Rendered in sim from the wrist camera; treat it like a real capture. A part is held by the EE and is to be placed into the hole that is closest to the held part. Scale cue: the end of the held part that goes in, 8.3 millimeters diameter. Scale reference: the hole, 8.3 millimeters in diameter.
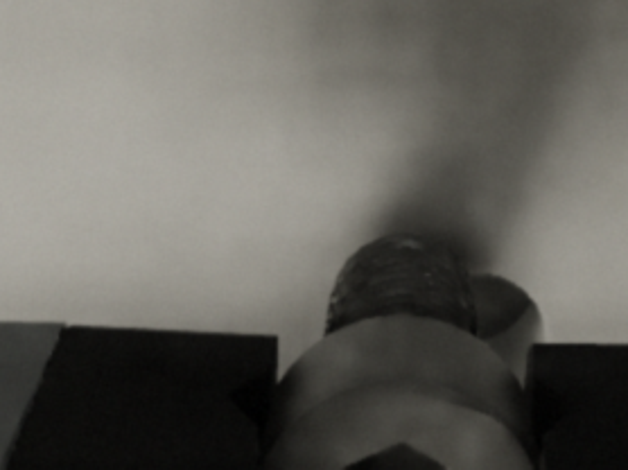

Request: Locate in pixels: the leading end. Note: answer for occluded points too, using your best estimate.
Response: (402, 303)

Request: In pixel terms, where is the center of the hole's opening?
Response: (474, 344)

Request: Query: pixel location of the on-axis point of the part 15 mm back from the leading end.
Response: (399, 408)

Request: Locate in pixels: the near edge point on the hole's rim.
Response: (473, 274)

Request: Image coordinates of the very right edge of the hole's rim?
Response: (546, 342)

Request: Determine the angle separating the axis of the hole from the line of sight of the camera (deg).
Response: 26

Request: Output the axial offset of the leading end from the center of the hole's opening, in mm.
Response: 3.0

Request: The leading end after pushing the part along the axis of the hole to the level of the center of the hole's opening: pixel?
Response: (403, 280)

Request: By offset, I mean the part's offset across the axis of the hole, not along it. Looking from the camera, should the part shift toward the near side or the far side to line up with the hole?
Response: Far side

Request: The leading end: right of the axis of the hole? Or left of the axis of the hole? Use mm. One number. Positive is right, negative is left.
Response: -4.1

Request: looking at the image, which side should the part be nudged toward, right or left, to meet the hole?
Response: right

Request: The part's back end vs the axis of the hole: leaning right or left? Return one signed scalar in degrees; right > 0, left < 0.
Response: 0

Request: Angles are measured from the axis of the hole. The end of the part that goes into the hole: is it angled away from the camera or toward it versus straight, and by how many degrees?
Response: Away from the camera, 7°

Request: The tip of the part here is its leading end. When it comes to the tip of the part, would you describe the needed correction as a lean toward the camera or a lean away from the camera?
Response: Toward
